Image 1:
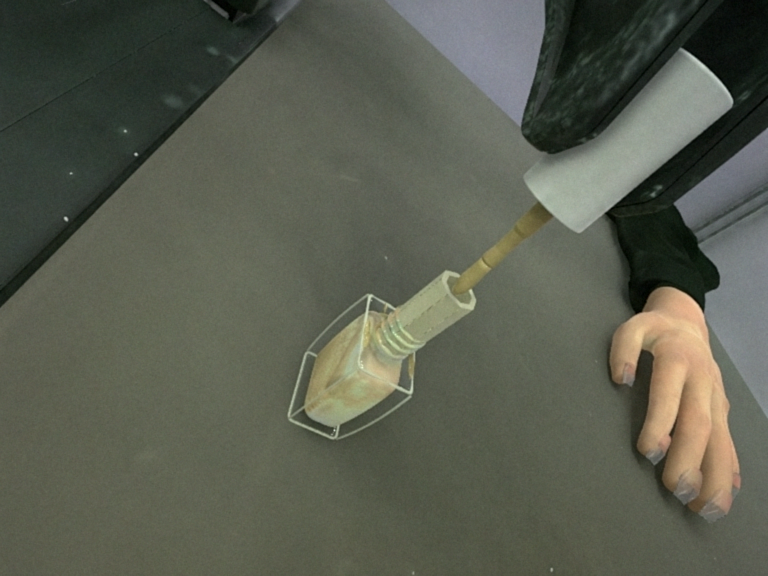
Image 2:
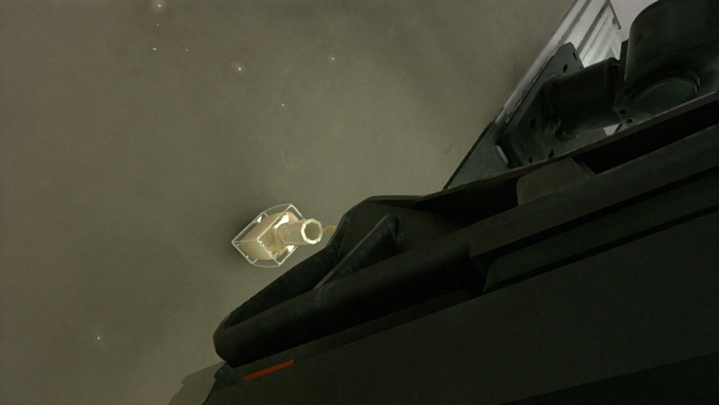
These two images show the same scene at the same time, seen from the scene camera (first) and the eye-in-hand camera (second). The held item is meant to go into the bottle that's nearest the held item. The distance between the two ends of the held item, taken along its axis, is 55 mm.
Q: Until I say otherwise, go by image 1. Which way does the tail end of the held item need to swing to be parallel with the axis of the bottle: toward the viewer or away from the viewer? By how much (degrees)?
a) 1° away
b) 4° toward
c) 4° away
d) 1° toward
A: b

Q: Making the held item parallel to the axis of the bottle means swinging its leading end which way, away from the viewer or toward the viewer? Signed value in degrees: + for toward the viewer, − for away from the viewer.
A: -4

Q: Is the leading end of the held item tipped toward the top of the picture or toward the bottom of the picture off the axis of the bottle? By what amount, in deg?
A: 5° down

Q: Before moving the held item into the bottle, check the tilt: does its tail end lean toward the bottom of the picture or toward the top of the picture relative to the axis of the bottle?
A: Up

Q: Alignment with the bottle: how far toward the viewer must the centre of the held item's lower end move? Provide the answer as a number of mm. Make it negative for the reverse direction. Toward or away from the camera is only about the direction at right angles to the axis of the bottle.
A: -5.9

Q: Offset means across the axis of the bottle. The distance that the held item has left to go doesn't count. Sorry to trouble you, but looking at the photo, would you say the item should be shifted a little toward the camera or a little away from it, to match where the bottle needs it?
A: away

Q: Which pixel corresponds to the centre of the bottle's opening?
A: (459, 289)

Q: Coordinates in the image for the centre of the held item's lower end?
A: (455, 291)

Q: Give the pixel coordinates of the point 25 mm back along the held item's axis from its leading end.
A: (543, 211)

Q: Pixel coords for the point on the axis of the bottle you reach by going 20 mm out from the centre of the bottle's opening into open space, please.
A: (527, 238)

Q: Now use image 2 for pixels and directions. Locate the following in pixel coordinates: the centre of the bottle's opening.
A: (312, 231)

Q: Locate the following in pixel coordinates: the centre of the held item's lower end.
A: (326, 229)

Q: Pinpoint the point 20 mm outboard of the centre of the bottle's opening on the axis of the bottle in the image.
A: (337, 228)

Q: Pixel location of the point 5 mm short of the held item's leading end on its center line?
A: (331, 230)

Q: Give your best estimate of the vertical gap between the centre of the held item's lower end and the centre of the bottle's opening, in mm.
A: 2.0

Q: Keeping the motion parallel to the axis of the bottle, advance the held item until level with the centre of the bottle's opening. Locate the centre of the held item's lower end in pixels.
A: (323, 229)

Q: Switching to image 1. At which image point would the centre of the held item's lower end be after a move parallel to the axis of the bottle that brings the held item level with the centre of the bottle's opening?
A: (448, 296)

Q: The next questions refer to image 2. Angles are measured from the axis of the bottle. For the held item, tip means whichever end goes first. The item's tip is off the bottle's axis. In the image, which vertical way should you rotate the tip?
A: Down

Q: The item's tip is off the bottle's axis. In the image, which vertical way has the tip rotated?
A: Up
